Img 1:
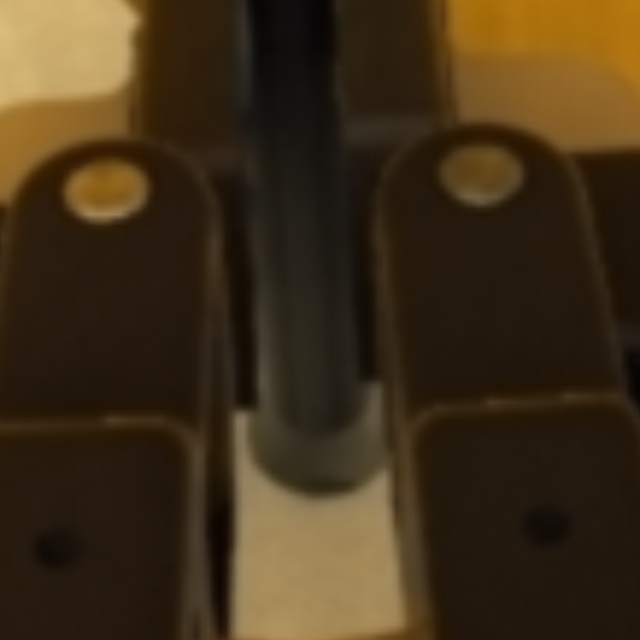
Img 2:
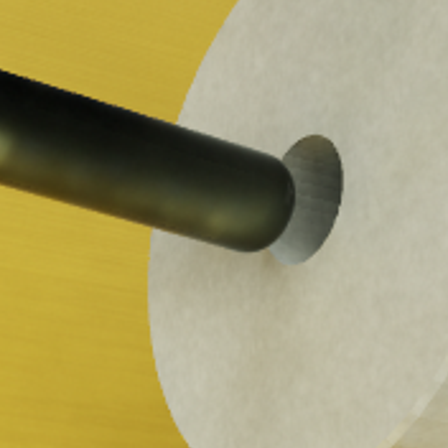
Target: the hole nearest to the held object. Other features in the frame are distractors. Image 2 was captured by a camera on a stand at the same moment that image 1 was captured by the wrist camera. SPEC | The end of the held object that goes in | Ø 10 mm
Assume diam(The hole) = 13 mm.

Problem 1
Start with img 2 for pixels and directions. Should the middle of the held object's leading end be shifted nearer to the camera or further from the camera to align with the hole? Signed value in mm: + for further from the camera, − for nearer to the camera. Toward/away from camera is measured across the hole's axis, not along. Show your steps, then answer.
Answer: Img 2: leading end at [275, 209], hole at [302, 199]
Img 1: leading end at [319, 398], hole at [322, 430]
Let g be the gap along the axis, d the offset away from img 2's camera, and s the offset downward in img 2
s ≈ 1.5 mm
In img 2 it looks 2.2 mm out along the axis: 0.84 g + 0.55 d = 2.2
In img 1 it looks -0.1 mm across the axis (right is positive): 0.89 d - 0.45 s = -0.1
Solving: g = 2.2 mm, d = 0.6 mm
Final answer: -0.6

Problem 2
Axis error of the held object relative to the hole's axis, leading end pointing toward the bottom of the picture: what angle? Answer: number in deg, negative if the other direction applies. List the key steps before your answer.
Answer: Leading end at [275, 209]
30 mm back along its center line: [12, 131]
If it were straight, that would be at [1, 146]
The difference has a component of 16.6 px toward the top of the picture
At about 11.08 px/mm, that's 16.6 / 11.08 = 1.5 mm
Its back end leans asin(1.5 / 30) = 3° that way, so its leading end points toward the bottom of the picture
Final answer: 3

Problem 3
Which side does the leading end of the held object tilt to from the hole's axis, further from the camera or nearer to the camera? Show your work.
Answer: Leading end at [275, 209]
30 mm back along its center line: [12, 131]
If it were straight, that would be at [1, 146]
The difference has a component of 6.4 px nearer to the camera
At about 4.38 px/mm, that's 6.4 / 4.38 = 1.5 mm
Its back end leans asin(1.5 / 30) = 3° that way, so its leading end points further from the camera
Final answer: further
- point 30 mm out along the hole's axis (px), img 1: [315, 209]
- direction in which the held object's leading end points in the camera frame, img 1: [0.04, 0.71, 0.70]
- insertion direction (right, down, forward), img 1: [0.02, 0.76, 0.65]
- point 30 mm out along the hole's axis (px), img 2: [30, 135]
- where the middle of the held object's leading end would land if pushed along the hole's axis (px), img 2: [294, 214]
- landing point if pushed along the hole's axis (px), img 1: [320, 413]
